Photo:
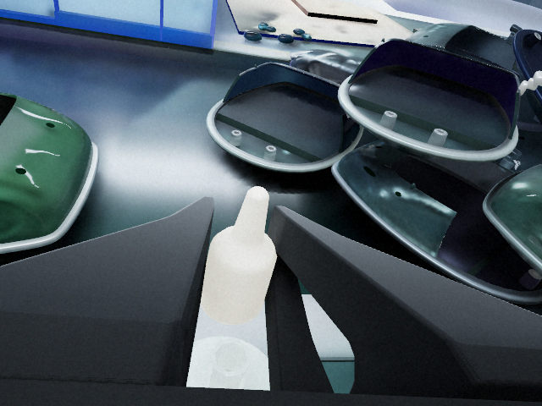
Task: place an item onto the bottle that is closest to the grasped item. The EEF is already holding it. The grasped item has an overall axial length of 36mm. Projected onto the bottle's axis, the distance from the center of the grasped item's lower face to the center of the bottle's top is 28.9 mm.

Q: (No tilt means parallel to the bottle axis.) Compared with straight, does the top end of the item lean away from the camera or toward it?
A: away

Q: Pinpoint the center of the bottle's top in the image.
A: [230, 356]

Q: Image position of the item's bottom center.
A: [231, 297]

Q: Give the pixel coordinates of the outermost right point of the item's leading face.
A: [263, 304]

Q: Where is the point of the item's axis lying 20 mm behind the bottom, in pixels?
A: [243, 243]

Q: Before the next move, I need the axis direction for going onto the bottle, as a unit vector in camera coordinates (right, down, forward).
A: [-0.19, 0.76, 0.62]

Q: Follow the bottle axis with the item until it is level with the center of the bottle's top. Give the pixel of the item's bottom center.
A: [220, 354]

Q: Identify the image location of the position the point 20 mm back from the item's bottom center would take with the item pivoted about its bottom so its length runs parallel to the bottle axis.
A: [242, 245]

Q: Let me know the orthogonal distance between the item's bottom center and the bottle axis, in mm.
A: 3
